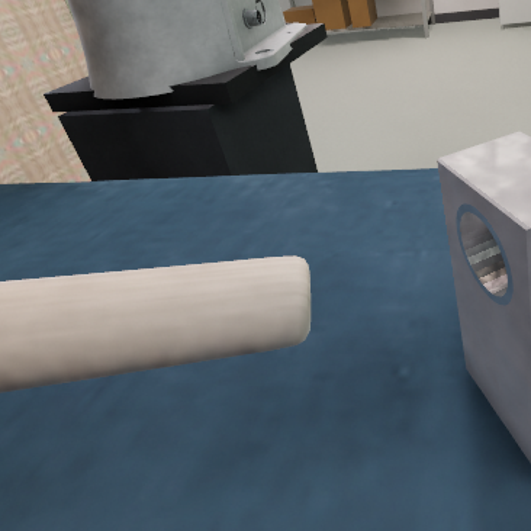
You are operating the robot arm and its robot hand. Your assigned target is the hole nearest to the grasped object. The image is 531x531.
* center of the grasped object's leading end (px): (309, 297)
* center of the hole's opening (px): (482, 253)
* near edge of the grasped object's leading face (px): (311, 296)
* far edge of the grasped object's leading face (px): (306, 299)
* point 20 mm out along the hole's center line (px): (385, 294)
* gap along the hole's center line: 32.3 mm
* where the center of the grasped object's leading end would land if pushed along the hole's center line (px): (472, 232)

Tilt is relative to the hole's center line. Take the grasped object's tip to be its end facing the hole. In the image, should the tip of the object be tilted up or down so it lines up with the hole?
up

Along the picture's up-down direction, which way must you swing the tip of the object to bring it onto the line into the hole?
Upward

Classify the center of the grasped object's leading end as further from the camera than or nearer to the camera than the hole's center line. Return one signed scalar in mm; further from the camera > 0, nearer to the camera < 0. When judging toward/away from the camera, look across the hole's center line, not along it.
+0.2

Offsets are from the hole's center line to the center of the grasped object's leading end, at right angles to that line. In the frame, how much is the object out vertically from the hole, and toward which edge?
4.5 mm, toward the top edge
